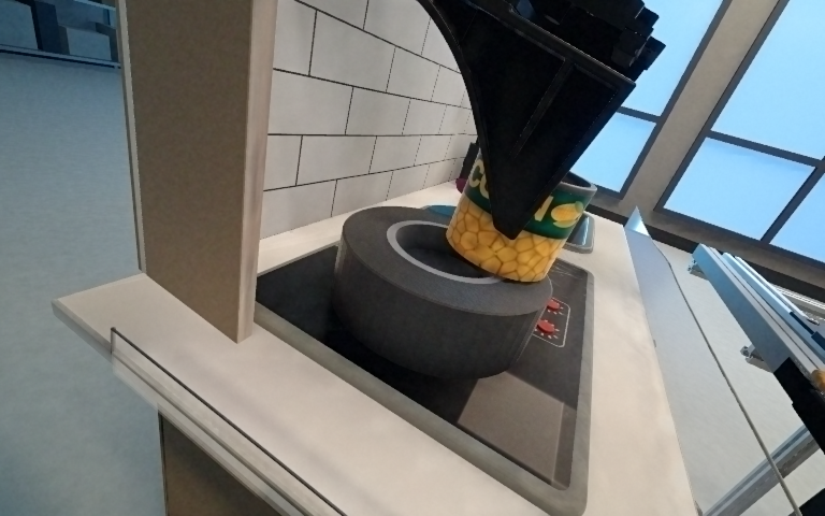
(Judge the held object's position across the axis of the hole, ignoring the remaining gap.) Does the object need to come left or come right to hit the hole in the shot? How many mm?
Left, 26.9 mm
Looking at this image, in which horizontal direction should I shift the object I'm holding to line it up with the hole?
To the left.
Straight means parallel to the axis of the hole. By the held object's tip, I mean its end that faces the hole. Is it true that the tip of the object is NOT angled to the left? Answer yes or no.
no
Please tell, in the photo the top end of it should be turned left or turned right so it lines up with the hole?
left
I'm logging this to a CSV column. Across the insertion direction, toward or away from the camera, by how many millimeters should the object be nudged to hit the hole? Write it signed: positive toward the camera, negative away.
12.8
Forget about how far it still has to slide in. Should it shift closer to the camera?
Yes
